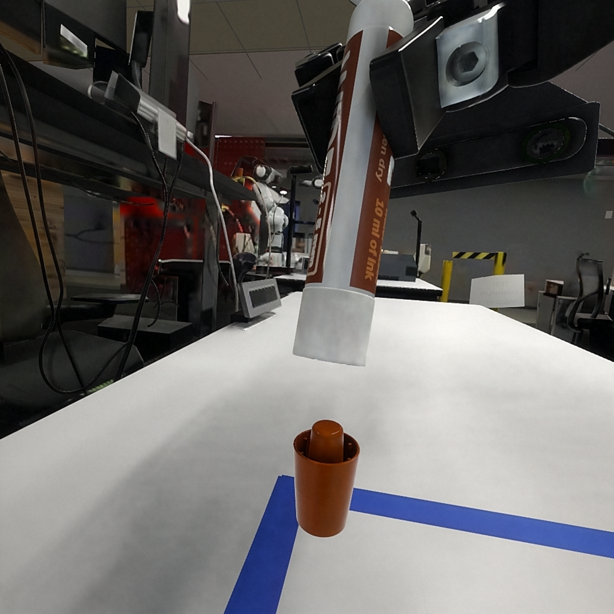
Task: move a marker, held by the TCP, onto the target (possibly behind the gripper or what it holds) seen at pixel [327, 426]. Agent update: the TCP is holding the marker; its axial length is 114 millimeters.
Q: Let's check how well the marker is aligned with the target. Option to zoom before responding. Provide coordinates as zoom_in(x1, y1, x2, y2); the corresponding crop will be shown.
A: zoom_in(150, 240, 480, 570)
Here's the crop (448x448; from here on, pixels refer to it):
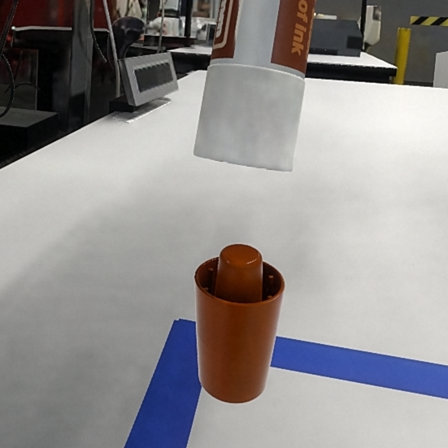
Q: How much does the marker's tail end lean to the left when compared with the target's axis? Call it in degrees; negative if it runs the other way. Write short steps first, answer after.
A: Leading end at (242, 163)
20 mm back along its center line: (259, 54)
If it were straight, that would be at (249, 51)
The difference has a component of 9.9 px to the right
At about 5.67 px/mm, that's 9.9 / 5.67 = 1.7 mm
Its tail end leans asin(1.7 / 20) = 5° that way, so its leading end points to the left
Final answer: -5
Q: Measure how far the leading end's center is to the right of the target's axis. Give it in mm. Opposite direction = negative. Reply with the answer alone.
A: -1.0
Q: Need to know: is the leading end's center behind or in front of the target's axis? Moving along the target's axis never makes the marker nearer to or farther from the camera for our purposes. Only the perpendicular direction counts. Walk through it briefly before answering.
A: Leading end at (242, 163), target at (241, 252)
Gap along the axis ≈ 21.9 mm
Pushed straight on, it lands at (234, 277)
Its miss has a component of 25.1 px toward the viewer
Scale that way ≈ 2.65 px/mm
Offset = 25.1 / 2.65 = 9.5 mm
Final answer: in front
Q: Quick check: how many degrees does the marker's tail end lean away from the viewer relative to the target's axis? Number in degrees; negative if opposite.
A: 16
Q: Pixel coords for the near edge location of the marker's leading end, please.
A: (243, 165)
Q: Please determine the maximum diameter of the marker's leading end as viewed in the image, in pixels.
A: 101 px
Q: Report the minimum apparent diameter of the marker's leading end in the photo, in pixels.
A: 4 px
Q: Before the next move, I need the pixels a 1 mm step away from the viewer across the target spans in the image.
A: 2.4
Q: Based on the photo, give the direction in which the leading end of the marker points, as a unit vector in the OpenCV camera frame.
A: [-0.16, 0.98, -0.11]
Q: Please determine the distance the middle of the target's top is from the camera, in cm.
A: 10.1 cm
